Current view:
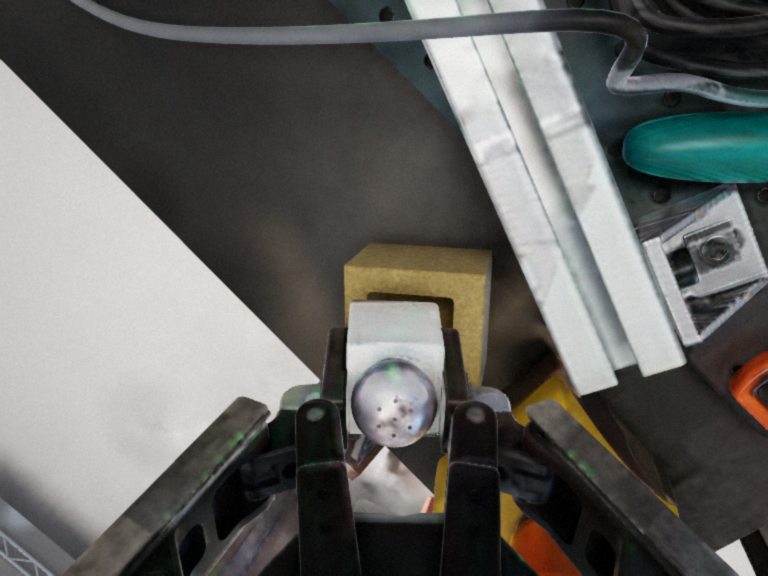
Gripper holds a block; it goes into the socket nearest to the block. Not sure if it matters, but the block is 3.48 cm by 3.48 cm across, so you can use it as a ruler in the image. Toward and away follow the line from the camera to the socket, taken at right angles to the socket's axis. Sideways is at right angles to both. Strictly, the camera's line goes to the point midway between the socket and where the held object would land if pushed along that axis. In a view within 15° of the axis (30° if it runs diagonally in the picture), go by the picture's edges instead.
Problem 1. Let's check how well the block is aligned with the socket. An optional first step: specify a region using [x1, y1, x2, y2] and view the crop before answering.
[260, 180, 530, 450]
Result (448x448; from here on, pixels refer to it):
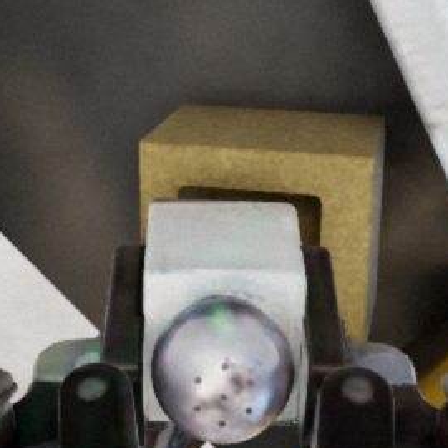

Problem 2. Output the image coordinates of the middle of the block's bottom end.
[219, 270]

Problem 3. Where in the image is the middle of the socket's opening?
[247, 258]

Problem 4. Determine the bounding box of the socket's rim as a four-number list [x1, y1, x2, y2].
[177, 184, 322, 331]

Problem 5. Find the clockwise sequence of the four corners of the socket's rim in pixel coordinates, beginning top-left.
[177, 184], [322, 195], [316, 331], [178, 317]

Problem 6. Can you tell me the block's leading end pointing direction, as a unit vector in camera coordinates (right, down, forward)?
[0.01, -0.16, 0.99]

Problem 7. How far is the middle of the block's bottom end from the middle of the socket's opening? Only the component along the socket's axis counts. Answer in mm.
7.4 mm

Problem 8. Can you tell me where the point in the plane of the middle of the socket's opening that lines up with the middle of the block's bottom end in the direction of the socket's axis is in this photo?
[226, 258]

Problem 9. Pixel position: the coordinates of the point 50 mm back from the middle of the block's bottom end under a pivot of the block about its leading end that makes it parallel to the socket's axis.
[161, 368]

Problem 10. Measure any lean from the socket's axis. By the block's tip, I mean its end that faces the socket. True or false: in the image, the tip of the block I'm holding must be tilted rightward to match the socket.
True

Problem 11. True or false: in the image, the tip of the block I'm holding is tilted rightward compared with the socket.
False

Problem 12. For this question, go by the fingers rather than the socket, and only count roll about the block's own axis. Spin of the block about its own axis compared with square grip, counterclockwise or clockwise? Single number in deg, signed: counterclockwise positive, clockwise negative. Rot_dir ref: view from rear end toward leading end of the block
-2

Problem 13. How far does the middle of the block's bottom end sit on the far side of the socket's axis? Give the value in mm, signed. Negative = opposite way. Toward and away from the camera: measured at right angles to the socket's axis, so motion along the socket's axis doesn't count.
2.9

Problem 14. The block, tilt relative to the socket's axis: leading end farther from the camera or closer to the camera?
Farther

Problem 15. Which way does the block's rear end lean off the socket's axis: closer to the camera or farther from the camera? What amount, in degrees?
Closer, 13°

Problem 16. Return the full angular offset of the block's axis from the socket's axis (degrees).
16°

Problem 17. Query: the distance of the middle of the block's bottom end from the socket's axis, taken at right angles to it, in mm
5.3 mm
